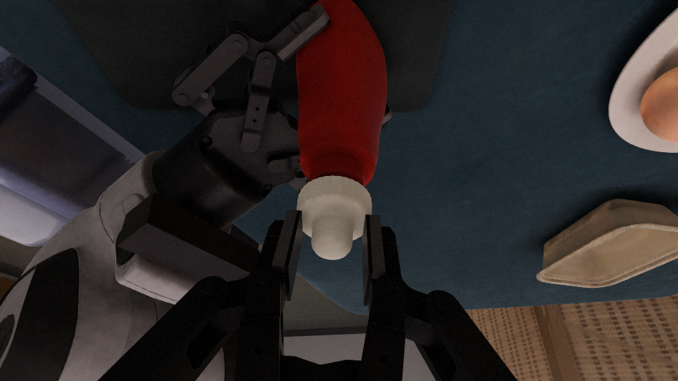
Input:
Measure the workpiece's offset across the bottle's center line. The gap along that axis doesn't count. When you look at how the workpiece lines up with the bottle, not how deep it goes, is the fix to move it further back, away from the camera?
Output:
No
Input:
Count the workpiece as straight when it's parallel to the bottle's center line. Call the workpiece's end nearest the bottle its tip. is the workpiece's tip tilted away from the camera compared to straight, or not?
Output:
yes
